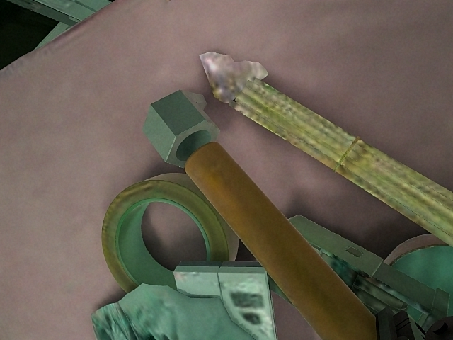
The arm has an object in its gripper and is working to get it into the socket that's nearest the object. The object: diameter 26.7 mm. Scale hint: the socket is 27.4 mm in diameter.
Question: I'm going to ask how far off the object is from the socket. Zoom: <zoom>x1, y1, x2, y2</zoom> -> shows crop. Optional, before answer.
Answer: <zoom>130, 40, 360, 270</zoom>
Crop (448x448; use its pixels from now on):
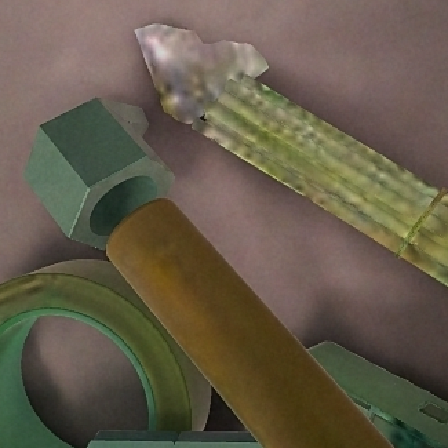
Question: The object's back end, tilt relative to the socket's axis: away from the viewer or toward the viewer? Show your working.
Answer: Leading end at [138, 226]
50 mm back along its center line: [243, 349]
If it were straight, that would be at [238, 350]
The difference has a component of 3.8 px away from the viewer
At about 0.85 px/mm, that's 3.8 / 0.85 = 4.5 mm
Its back end leans asin(4.5 / 50) = 5° that way, so its leading end points toward the viewer
Answer: away
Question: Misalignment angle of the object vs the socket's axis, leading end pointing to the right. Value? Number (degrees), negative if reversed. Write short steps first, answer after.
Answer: Leading end at [138, 226]
50 mm back along its center line: [243, 349]
If it were straight, that would be at [238, 350]
The difference has a component of 4.6 px to the right
At about 3.56 px/mm, that's 4.6 / 3.56 = 1.3 mm
Its back end leans asin(1.3 / 50) = 1° that way, so its leading end points to the left
Answer: -1
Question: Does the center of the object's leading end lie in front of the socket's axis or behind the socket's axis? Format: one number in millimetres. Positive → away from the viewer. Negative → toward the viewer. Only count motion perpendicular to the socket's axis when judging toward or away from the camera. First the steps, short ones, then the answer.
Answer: Leading end at [138, 226], socket at [124, 206]
Gap along the axis ≈ 16.0 mm
Pushed straight in, it lands at [111, 192]
Its miss has a component of 19.1 px toward the viewer
Scale that way ≈ 1.61 px/mm
Offset = 19.1 / 1.61 = 11.9 mm
Answer: -11.9
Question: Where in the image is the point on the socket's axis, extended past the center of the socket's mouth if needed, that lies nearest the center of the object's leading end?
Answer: [150, 239]
